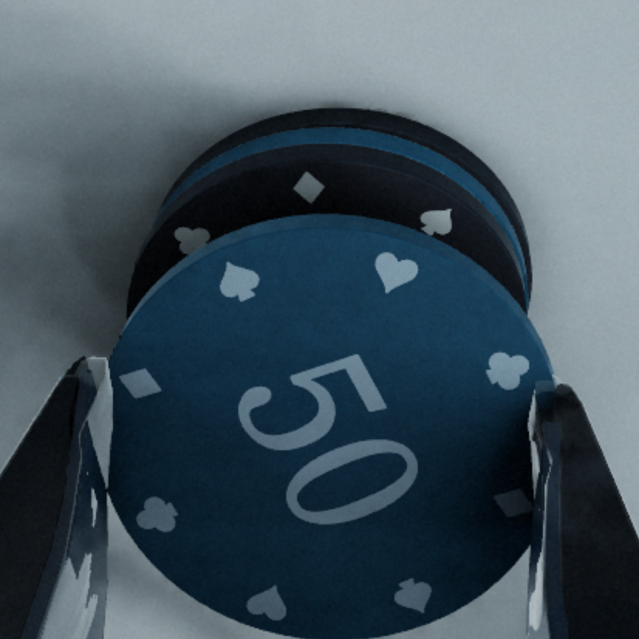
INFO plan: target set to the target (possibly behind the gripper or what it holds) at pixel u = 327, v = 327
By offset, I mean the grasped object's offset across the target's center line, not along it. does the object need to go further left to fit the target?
yes
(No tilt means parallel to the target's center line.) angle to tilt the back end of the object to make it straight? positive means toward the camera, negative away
-12°
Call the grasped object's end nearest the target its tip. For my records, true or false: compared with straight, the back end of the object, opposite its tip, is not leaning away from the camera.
True
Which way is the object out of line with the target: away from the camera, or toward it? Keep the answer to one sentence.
It is out of line toward the camera.
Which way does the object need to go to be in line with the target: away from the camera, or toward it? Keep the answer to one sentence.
It needs to go away from the camera.
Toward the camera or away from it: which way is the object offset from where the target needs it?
Toward
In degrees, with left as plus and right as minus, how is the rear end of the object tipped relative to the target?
+3°
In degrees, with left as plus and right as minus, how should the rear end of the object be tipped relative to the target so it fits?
-3°
